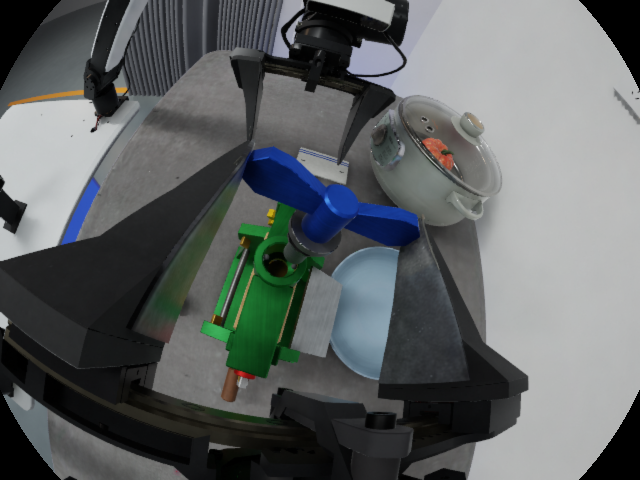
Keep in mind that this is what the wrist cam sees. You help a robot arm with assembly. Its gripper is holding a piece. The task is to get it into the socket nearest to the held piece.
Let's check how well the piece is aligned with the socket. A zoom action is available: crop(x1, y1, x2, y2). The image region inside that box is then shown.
crop(250, 200, 350, 300)
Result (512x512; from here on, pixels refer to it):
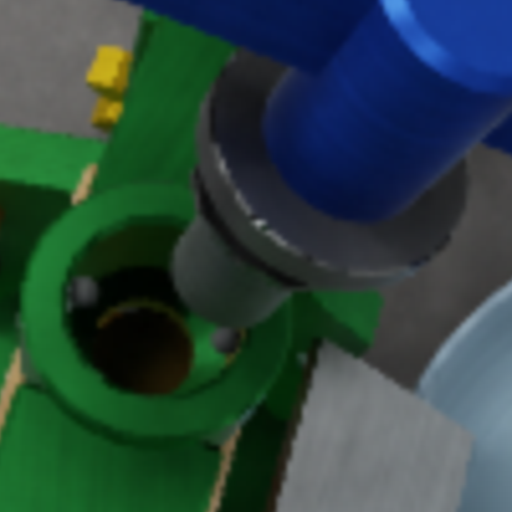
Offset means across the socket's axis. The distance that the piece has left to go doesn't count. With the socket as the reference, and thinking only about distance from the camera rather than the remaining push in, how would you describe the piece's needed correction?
Closer to the camera
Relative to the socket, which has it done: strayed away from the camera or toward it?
away
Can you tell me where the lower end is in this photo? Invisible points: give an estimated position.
(222, 279)
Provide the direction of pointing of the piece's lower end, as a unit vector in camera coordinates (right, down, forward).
[-0.43, 0.43, 0.79]
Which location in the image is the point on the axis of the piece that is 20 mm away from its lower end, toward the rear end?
(297, 195)
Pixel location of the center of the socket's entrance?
(158, 305)
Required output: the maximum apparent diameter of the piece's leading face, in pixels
116 px
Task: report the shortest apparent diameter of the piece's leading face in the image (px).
99 px
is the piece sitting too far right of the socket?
yes
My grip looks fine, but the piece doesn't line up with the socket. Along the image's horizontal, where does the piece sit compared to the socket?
To the right of it.
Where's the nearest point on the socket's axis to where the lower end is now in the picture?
(166, 282)
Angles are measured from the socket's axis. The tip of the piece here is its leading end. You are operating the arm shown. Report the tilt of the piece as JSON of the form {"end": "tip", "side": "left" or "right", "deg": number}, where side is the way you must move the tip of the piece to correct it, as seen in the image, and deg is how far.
{"end": "tip", "side": "right", "deg": 8.3}
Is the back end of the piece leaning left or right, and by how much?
Right, 8.3°
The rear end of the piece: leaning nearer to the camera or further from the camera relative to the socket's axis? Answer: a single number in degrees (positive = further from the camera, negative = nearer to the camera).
7.9
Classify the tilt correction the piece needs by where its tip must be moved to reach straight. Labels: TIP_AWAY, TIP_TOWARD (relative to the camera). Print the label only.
TIP_AWAY
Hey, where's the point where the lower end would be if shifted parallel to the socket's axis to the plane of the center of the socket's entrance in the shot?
(210, 302)
